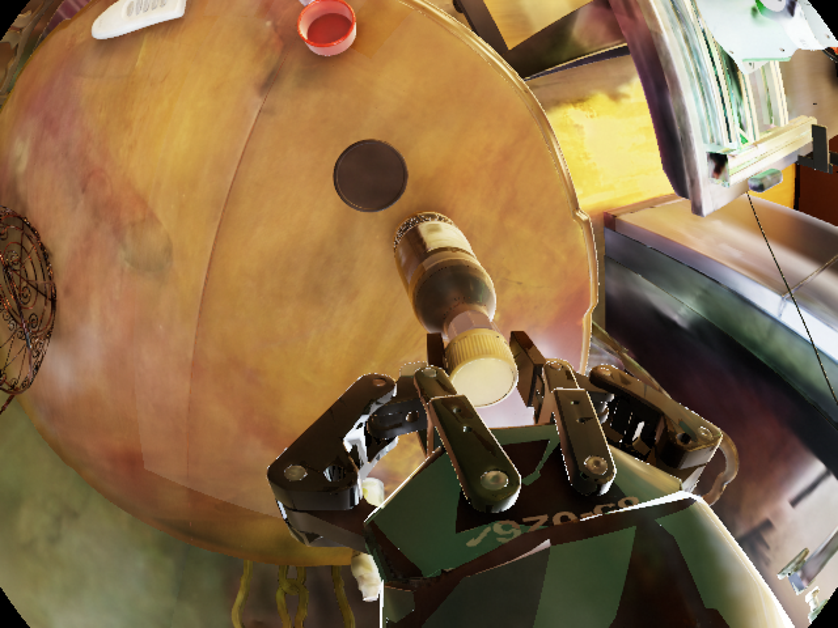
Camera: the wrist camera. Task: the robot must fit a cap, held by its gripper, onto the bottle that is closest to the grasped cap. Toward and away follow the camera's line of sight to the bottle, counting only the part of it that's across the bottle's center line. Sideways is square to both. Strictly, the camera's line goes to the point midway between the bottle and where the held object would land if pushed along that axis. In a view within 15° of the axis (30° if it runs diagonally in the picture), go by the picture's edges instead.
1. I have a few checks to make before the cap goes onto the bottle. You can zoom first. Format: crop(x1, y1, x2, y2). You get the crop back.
crop(400, 270, 540, 410)
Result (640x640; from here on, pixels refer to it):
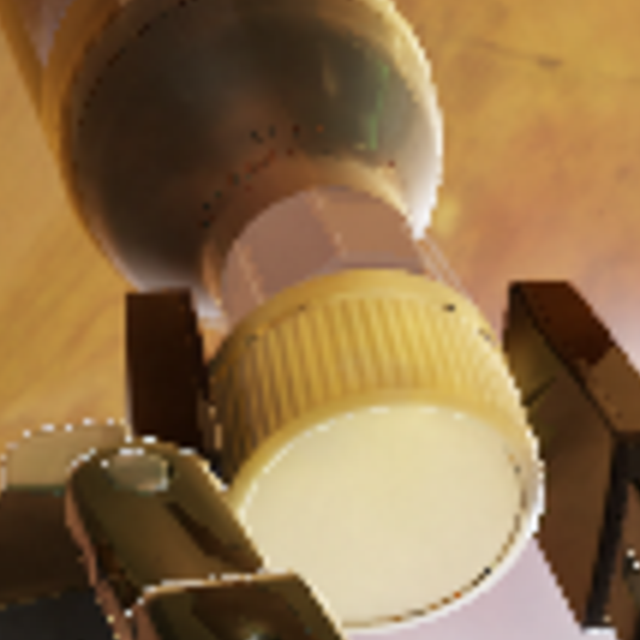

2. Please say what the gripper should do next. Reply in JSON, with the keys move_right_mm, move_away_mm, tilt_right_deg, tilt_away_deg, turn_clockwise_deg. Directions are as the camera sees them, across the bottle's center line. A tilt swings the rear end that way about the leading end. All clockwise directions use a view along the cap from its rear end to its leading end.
{"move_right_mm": 3.4, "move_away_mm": 2.1, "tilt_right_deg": 7, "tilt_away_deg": 0, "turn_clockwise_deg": 0}
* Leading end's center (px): (352, 400)
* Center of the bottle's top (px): (365, 355)
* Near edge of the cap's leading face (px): (294, 283)
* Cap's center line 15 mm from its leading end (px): (375, 493)
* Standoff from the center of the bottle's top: 9.0 mm
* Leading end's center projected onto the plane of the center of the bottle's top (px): (331, 355)
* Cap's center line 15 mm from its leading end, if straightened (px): (391, 485)
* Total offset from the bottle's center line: 3.9 mm
